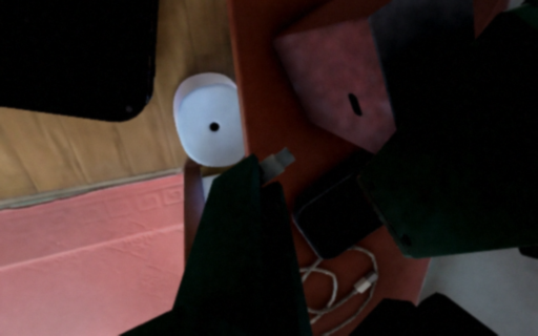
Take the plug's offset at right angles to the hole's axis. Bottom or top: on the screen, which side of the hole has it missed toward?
bottom
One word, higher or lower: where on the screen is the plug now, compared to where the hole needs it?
lower
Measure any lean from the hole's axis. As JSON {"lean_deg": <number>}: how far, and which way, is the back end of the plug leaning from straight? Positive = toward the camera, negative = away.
{"lean_deg": -13}
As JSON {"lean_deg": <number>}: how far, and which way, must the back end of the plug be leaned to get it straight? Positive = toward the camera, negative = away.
{"lean_deg": 13}
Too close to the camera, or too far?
Too far.
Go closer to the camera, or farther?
Closer.
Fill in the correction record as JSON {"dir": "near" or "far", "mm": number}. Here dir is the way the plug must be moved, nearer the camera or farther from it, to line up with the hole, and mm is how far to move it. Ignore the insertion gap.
{"dir": "near", "mm": 4.5}
